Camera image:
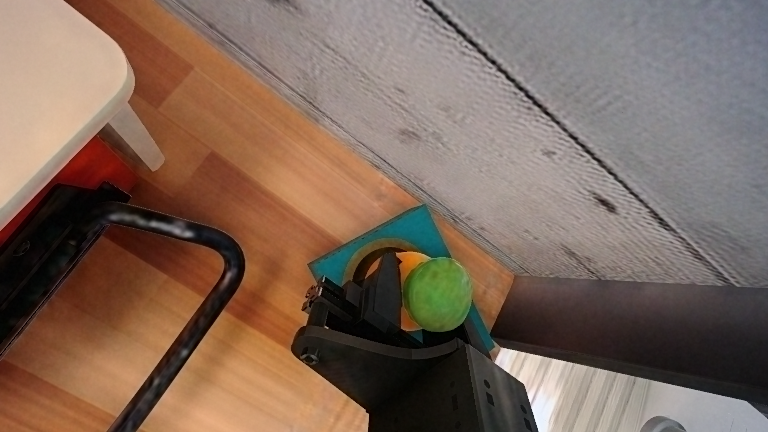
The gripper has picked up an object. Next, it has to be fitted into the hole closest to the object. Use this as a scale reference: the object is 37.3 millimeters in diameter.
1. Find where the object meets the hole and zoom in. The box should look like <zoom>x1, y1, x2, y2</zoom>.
<zoom>330, 210, 480, 360</zoom>
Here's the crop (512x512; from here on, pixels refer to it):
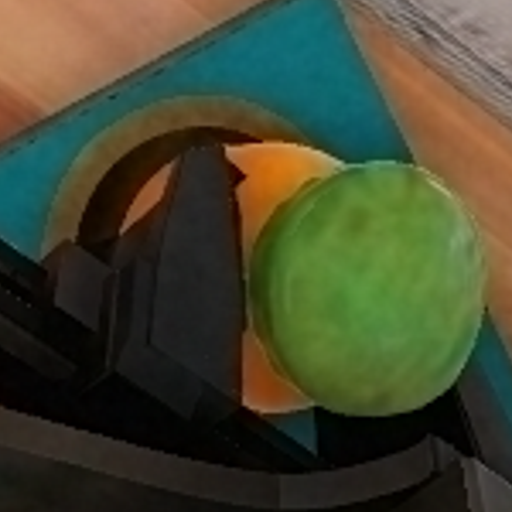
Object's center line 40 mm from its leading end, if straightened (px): [346, 288]
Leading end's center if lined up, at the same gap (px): [210, 263]
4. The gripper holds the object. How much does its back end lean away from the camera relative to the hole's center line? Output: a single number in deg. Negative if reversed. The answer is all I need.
6
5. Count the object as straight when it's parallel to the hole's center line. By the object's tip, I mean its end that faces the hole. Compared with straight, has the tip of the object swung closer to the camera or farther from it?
closer
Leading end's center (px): [224, 268]
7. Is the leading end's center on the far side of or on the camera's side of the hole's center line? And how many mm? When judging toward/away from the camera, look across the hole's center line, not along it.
Far side, 2.3 mm
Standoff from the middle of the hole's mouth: 2.0 mm
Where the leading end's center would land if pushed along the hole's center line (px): [219, 267]
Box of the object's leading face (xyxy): [112, 145, 327, 392]
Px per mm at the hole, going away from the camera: 6.1
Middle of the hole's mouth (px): [205, 263]
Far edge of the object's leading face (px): [326, 285]
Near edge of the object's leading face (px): [113, 249]
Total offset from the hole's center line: 2.3 mm
